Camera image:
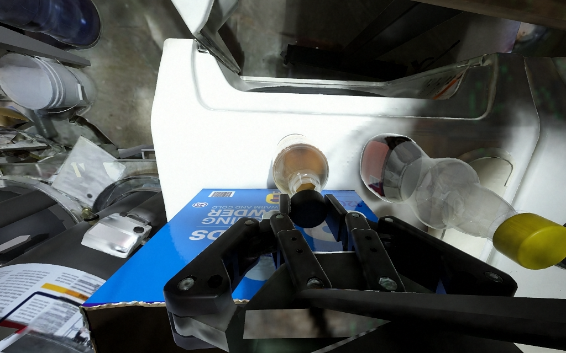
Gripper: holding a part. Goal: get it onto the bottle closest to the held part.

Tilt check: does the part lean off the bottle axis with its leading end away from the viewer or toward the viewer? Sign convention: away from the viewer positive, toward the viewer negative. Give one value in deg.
-11
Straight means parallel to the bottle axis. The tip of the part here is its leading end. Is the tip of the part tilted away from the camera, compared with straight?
No
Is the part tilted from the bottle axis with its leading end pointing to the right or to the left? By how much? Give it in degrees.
0°
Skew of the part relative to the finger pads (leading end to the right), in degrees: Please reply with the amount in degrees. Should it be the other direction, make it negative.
-1
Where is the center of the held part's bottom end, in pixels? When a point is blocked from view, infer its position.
[306, 204]
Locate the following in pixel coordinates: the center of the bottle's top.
[307, 194]
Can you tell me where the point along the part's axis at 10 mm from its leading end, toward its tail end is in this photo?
[308, 212]
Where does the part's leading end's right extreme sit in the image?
[324, 199]
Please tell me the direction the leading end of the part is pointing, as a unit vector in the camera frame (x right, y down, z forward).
[-0.06, -0.48, 0.87]
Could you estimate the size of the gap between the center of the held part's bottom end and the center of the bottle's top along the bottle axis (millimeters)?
15.5
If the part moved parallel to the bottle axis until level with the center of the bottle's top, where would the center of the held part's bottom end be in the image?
[304, 196]
